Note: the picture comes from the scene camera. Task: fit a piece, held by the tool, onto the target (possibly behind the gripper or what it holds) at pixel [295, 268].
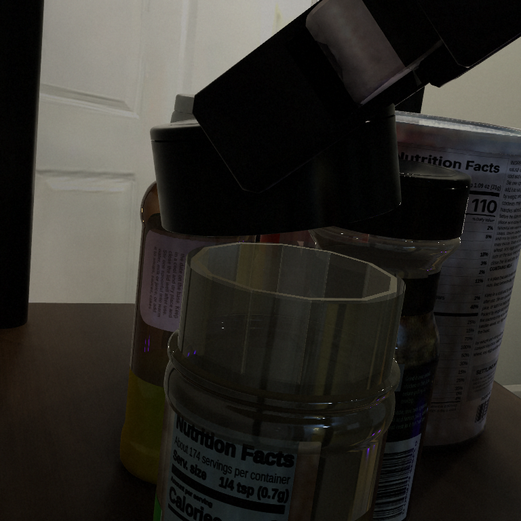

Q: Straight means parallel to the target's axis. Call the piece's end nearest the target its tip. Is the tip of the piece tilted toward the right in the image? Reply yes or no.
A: yes

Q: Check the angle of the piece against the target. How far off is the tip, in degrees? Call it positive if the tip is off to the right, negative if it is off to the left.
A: +13°

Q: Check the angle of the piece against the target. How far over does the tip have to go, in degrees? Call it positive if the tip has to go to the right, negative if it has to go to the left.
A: -13°

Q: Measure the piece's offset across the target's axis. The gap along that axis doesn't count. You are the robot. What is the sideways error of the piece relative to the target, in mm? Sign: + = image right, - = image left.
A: -5.0 mm

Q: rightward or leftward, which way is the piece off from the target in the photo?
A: leftward
